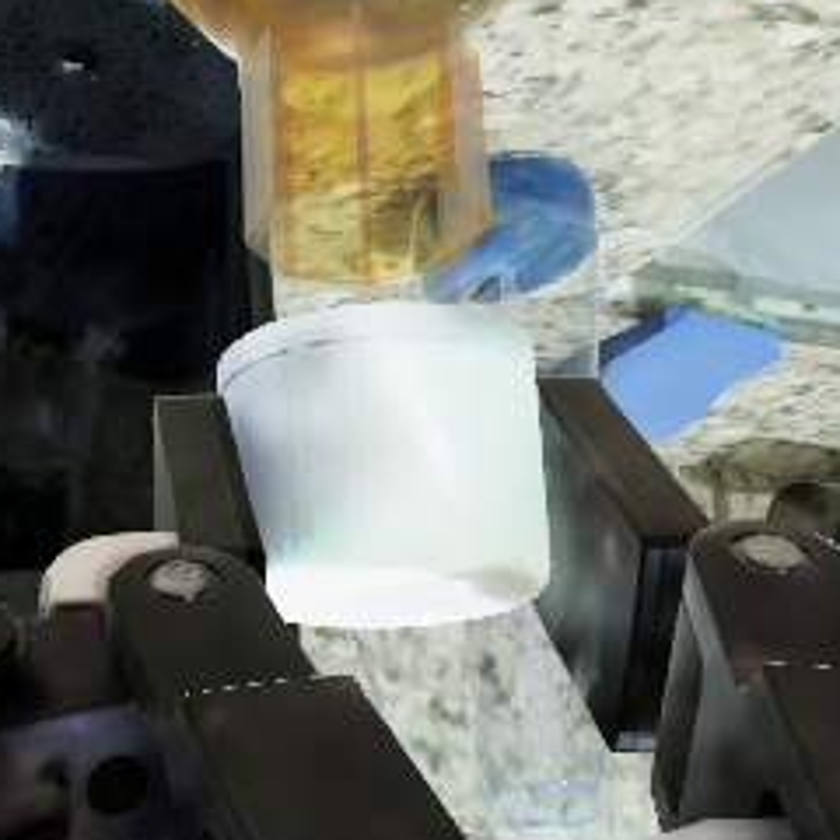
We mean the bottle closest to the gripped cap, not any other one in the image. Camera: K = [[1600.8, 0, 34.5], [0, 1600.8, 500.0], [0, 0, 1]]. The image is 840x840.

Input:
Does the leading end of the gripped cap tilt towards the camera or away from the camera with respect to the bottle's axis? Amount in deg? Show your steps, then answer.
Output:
If it were straight, the gripped cap would be seen about 67° from end-on
It's seen about 68° from end-on
Its rear end leans 68 - 67 = 1° away from the camera, so its leading end points towards the camera
Final answer: Towards, 1 deg
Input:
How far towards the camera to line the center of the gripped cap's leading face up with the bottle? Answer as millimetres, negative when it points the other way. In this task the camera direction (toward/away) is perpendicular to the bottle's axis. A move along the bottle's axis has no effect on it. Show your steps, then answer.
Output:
Leading end at [371, 363], bottle at [366, 233]
Gap along the axis ≈ 19.0 mm
Pushed straight on, it lands at [363, 198]
Its miss has a component of 35.5 px towards the camera
Scale that way ≈ 4.36 px/mm
Offset = 35.5 / 4.36 = 8.1 mm
Final answer: -8.1
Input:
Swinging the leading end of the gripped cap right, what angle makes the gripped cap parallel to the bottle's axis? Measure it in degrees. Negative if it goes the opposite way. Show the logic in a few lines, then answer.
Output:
Leading end at [371, 363]
20 mm back along its center line: [379, 551]
If it were straight, that would be at [380, 550]
The difference has a component of 1.5 px left
At about 10.34 px/mm, that's 1.5 / 10.34 = 0.1 mm
Its rear end leans asin(0.1 / 20) = 0° that way
Final answer: 0
